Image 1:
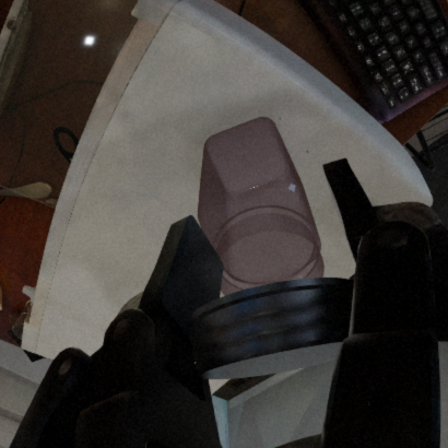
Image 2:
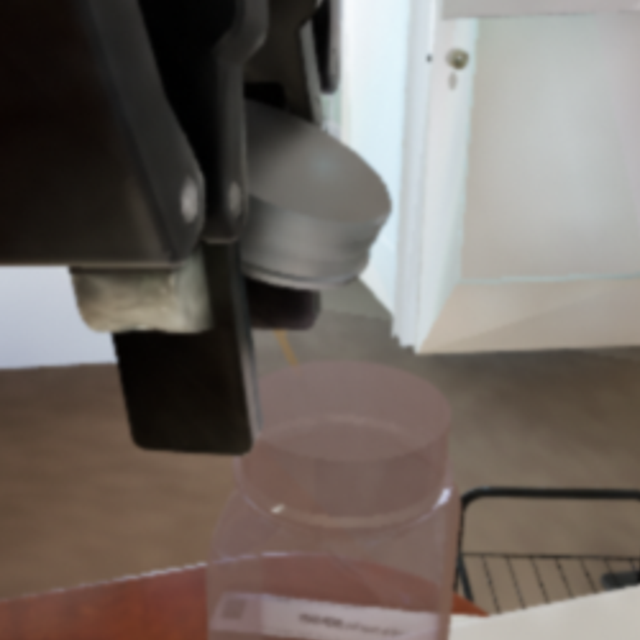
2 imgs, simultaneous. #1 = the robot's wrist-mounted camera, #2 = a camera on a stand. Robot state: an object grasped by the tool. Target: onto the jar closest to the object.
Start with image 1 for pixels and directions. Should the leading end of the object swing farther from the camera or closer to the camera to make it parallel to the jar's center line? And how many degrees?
farther, 26 degrees

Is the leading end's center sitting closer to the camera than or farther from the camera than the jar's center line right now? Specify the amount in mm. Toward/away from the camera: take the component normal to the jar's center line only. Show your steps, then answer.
Image 1: leading end at [278, 313], jar at [271, 275]
Image 2: leading end at [252, 212], jar at [343, 404]
Let g be the gap along the axis, d the offset away from image 1's camera, and s the offset to the right in image 1
s ≈ 0.5 mm
In image 1 it looks 9.0 mm out along the axis: 0.69 g + 0.73 d = 9.0
In image 2 it looks 33.1 mm out along the axis: 0.88 g - 0.22 d + 0.42 s = 33.1
Solving: g = 32.7 mm, d = -18.6 mm
Answer: closer, 18.6 mm

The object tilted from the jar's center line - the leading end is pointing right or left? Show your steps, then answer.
Leading end at [278, 313]
10 mm back along its center line: [286, 355]
If it were straight, that would be at [283, 348]
The difference has a component of 2.3 px right
At about 4.5 px/mm, that's 2.3 / 4.5 = 0.5 mm
Its tail end leans asin(0.5 / 10) = 3° that way, so its leading end points left
Answer: left
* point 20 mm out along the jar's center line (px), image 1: [277, 321]
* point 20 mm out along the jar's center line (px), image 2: [345, 299]
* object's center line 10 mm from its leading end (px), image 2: [273, 162]
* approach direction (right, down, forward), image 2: [0.04, 0.92, 0.39]
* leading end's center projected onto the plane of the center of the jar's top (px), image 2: [257, 379]
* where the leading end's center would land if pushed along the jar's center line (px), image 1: [266, 231]
